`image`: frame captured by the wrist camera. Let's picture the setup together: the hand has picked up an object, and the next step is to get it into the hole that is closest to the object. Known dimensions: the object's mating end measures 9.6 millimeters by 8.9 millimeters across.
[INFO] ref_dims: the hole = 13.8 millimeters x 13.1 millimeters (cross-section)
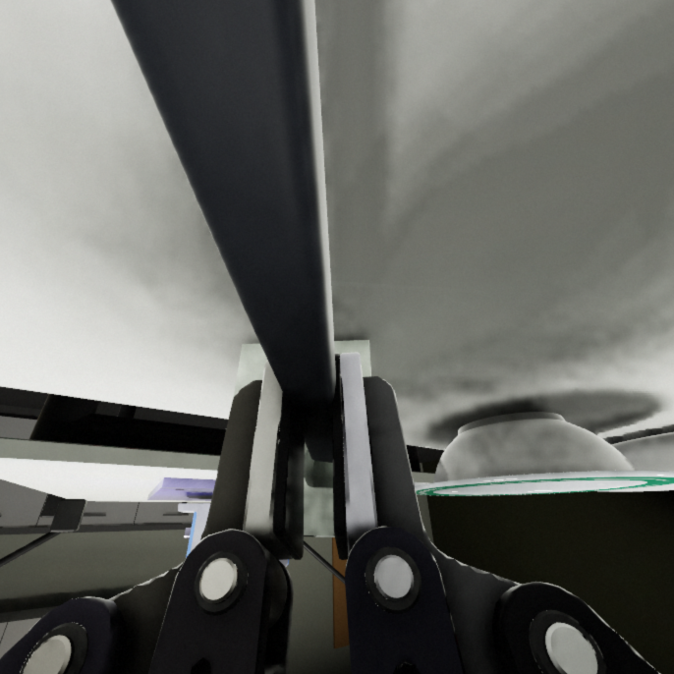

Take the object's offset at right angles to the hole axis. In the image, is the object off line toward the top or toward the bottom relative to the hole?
Toward the top
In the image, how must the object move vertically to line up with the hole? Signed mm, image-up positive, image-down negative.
-5.0 mm
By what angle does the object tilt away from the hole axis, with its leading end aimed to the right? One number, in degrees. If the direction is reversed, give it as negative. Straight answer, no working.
-1
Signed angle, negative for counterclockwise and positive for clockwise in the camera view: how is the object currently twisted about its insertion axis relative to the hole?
5°
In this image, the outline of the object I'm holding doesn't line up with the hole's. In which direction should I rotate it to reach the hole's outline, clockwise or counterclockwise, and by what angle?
Counterclockwise, 5°.
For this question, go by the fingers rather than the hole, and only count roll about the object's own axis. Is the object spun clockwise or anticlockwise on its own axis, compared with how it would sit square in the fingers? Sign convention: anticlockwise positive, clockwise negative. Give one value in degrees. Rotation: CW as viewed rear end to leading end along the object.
-8
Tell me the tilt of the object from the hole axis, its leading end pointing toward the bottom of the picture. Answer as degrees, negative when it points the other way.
5
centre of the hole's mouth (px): (325, 466)
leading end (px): (325, 449)
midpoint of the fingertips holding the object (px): (315, 380)
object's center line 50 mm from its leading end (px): (306, 370)
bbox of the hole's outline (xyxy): [304, 446, 346, 488]
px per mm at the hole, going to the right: 3.0
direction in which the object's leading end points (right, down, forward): [0.07, 0.53, 0.85]
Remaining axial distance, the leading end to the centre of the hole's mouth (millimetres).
Unclear when looking along the axis: probably 0 to 11 mm. A look from the side would settle it.
